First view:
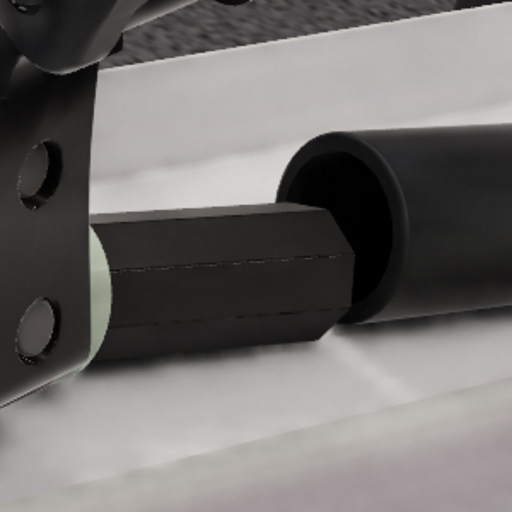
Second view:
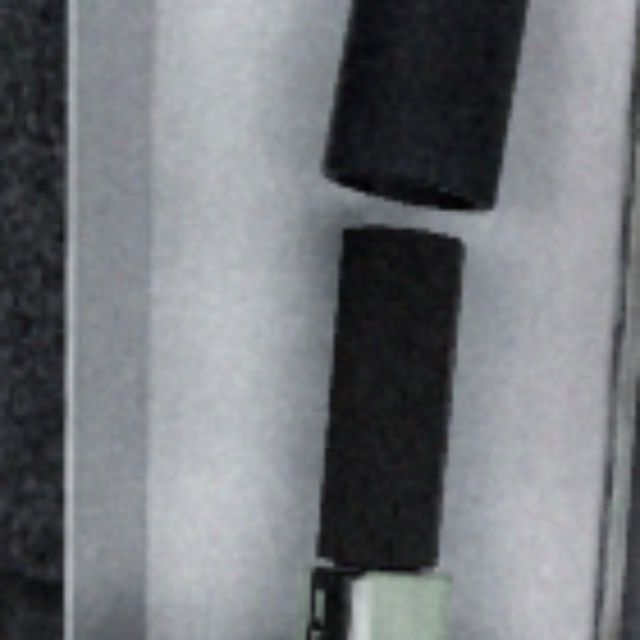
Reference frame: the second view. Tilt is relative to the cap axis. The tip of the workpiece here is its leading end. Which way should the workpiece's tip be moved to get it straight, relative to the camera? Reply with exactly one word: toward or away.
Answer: toward

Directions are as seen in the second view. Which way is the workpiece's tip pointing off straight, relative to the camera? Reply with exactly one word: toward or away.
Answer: away

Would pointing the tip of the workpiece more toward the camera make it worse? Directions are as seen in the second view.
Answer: No

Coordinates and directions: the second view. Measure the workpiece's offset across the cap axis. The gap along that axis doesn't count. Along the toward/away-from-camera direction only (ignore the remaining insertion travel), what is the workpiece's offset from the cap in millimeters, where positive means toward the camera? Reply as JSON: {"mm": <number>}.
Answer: {"mm": -3.9}

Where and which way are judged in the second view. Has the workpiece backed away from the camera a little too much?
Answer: Yes

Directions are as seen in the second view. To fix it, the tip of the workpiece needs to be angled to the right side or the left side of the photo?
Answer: It needs to be angled to the right side.

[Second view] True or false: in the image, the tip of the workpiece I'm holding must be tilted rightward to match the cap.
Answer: True
